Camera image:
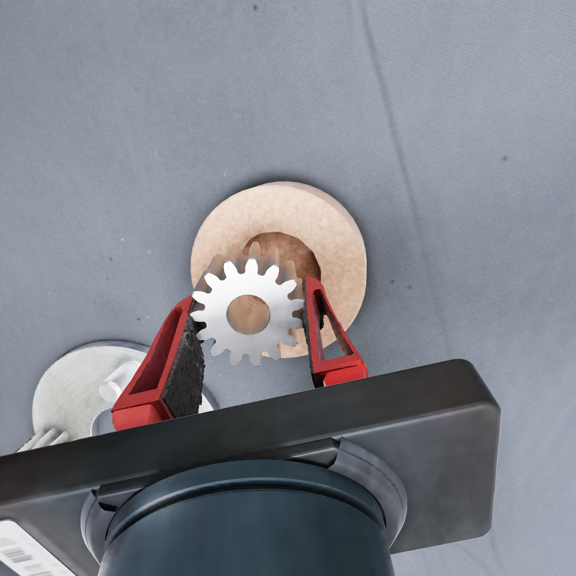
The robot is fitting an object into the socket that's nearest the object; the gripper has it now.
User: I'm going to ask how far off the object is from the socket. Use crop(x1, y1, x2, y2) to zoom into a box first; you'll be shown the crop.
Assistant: crop(150, 150, 360, 360)
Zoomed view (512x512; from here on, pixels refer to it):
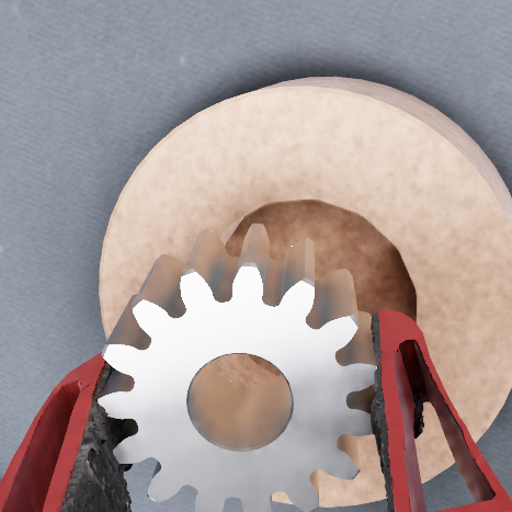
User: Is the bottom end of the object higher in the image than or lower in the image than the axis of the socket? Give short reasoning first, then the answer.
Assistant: Leading end at (249, 344), socket at (305, 310)
Gap along the axis ≈ 31.0 mm
Pushed straight in, it lands at (289, 296)
Its miss has a component of 13.4 px up in the image
Scale that way ≈ 4.86 px/mm
Offset = 13.4 / 4.86 = 2.8 mm
Answer: higher
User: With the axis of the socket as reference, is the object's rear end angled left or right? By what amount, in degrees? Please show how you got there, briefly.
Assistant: Leading end at (249, 344)
20 mm back along its center line: (242, 389)
If it were straight, that would be at (216, 385)
The difference has a component of 25.3 px right
At about 6.39 px/mm, that's 25.3 / 6.39 = 4.0 mm
Its rear end leans asin(4.0 / 20) = 12° that way, so its leading end points left
Answer: right, 12 deg
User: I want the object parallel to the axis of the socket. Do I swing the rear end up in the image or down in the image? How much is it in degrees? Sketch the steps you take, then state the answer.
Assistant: Leading end at (249, 344)
20 mm back along its center line: (242, 389)
If it were straight, that would be at (216, 385)
The difference has a component of 2.9 px down in the image
At about 6.18 px/mm, that's 2.9 / 6.18 = 0.5 mm
Its rear end leans asin(0.5 / 20) = 1° that way, so its leading end points up in the image
Answer: up, 1 deg
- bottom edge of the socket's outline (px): (306, 415)
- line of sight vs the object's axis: 20 deg
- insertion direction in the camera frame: [0.17, -0.30, 0.94]
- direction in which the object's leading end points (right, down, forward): [-0.03, -0.33, 0.94]
